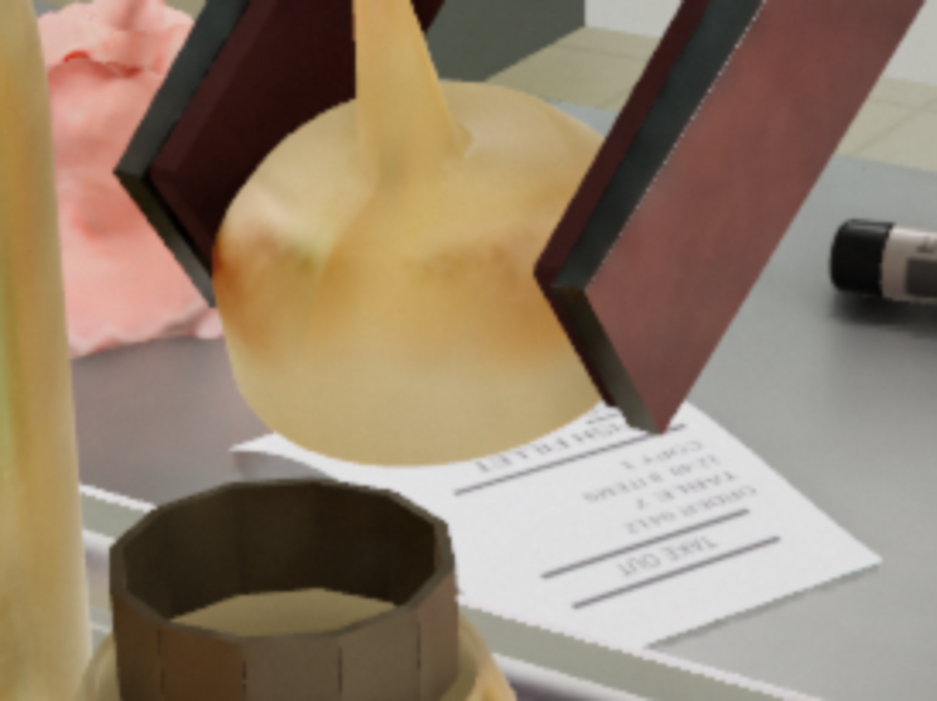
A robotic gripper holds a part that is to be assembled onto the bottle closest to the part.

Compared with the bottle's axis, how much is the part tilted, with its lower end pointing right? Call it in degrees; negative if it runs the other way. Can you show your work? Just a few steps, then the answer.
Lower end at (443, 334)
30 mm back along its center line: (395, 78)
If it were straight, that would be at (436, 42)
The difference has a component of 43.8 px left
At about 10.73 px/mm, that's 43.8 / 10.73 = 4.1 mm
Its top leans asin(4.1 / 30) = 8° that way, so its lower end points right
=> 8
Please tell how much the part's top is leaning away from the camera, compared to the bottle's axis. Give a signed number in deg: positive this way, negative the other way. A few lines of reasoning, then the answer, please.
If it were straight, the part would be seen about 66° from end-on
It's seen about 53° from end-on
Its top leans 66 - 53 = 13° toward the camera, so its lower end points away from the camera
=> -13
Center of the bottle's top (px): (280, 555)
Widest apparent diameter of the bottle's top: 341 px
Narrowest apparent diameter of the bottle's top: 161 px
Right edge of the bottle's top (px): (456, 548)
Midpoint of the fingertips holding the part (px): (387, 293)
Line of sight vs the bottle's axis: 62 degrees
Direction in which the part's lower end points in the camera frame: [0.19, 0.72, 0.67]
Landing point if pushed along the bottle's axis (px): (448, 549)
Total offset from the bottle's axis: 17.3 mm
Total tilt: 15 degrees
